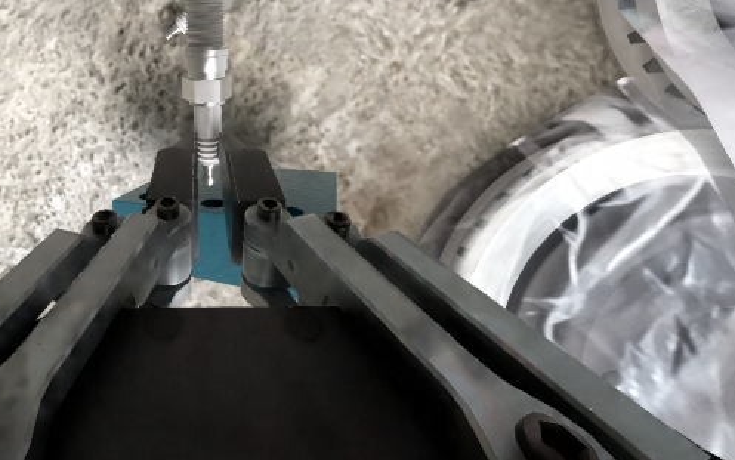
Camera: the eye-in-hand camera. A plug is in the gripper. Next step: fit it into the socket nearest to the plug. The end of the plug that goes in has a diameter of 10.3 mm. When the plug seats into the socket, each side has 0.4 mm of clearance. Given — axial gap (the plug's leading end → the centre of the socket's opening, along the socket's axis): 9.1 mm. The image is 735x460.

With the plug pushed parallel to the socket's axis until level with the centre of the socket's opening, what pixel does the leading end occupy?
(209, 203)
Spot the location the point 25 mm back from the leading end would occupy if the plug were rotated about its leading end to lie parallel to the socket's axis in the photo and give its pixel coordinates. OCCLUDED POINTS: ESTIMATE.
(207, 122)
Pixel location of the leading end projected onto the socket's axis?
(213, 182)
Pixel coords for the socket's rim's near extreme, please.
(213, 207)
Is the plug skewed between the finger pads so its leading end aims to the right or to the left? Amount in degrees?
Right, 2 deg
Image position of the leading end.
(209, 182)
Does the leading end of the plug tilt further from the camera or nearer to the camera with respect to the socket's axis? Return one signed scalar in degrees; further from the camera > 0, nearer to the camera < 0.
+13
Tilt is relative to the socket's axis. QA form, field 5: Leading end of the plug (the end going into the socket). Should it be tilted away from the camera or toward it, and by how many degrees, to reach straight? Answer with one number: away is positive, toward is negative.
-13°
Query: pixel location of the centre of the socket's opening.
(213, 203)
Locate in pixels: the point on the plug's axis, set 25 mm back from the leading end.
(207, 124)
